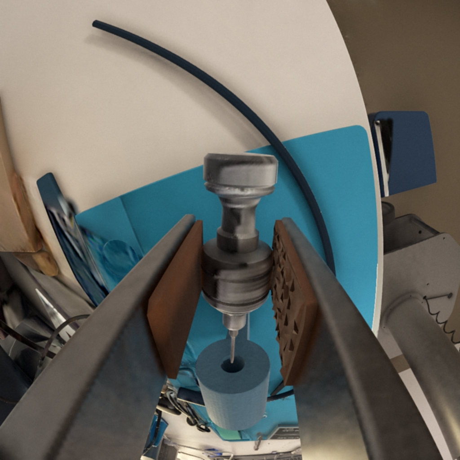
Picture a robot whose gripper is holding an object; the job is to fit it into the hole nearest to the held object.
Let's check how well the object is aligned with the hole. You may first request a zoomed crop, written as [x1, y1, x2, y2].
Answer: [180, 320, 280, 420]
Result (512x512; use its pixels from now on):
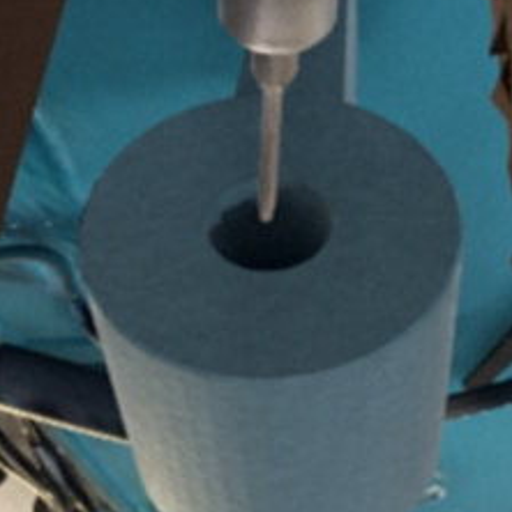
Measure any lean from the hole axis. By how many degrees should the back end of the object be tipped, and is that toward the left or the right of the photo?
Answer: 5°, toward the left.
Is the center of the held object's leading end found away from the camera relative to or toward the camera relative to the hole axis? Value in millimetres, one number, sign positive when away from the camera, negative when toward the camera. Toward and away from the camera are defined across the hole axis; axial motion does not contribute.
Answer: -3.4
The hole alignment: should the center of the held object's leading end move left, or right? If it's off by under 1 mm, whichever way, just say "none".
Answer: none
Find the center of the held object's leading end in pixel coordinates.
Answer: (265, 219)
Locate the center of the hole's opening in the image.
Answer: (269, 223)
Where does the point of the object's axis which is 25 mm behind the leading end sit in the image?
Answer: (276, 34)
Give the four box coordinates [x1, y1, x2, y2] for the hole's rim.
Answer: [206, 177, 333, 272]
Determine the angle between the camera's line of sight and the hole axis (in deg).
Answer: 38°
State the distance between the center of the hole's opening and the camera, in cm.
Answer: 12.6 cm
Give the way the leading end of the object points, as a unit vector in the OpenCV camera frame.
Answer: [-0.03, 0.94, 0.35]
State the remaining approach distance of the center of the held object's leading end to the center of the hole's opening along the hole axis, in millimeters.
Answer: 5.1 mm
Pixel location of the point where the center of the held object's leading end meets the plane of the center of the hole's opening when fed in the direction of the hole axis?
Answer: (268, 249)
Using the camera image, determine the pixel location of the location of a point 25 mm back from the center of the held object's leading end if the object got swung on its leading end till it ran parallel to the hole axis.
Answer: (250, 34)
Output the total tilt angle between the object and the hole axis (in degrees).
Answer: 5°
